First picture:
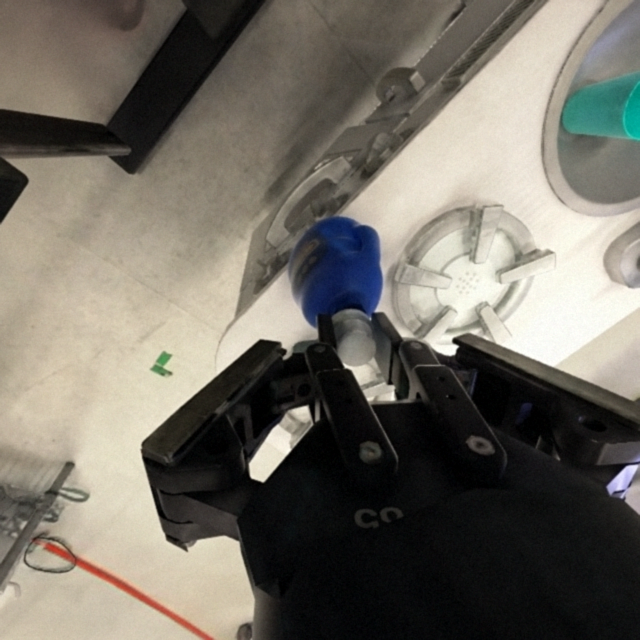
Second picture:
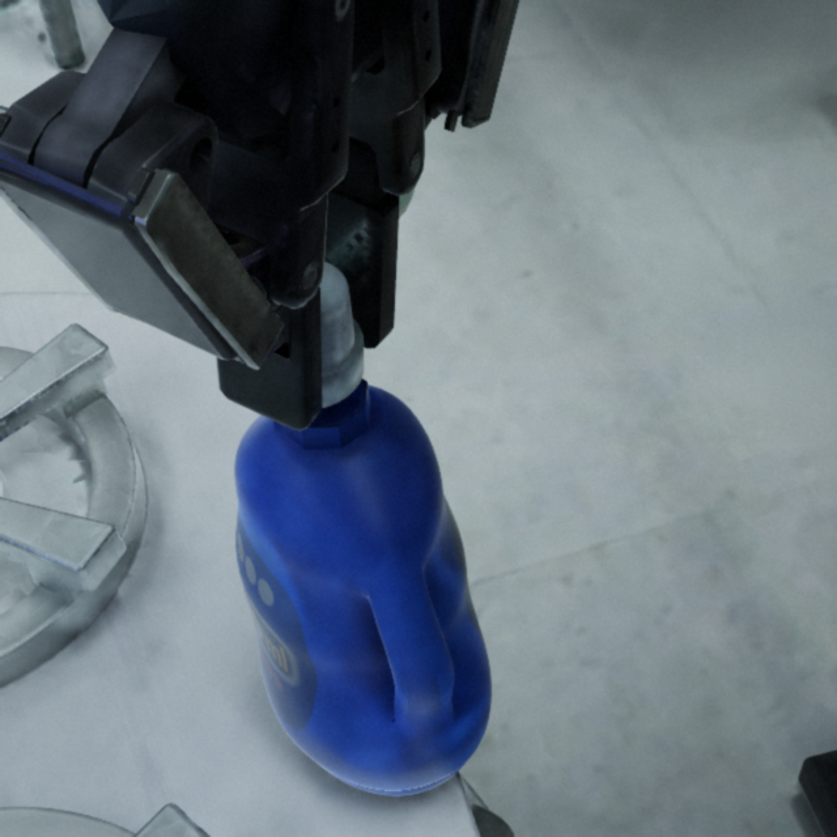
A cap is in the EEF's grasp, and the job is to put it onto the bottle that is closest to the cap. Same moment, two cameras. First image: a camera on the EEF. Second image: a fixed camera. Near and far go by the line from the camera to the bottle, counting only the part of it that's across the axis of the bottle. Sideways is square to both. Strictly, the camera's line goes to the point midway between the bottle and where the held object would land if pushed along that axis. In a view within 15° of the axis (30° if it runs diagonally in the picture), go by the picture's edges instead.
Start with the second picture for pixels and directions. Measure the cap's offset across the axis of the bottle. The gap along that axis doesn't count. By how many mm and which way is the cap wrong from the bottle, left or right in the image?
2.7 mm left

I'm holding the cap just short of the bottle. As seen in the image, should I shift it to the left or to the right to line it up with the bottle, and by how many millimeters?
To the right, 2.7 mm

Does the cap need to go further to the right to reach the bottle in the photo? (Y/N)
Y

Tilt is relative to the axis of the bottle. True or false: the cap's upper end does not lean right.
false

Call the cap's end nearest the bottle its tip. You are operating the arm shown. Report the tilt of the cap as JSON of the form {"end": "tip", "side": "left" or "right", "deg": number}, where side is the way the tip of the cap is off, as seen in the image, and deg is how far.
{"end": "tip", "side": "left", "deg": 6}

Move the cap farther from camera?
No
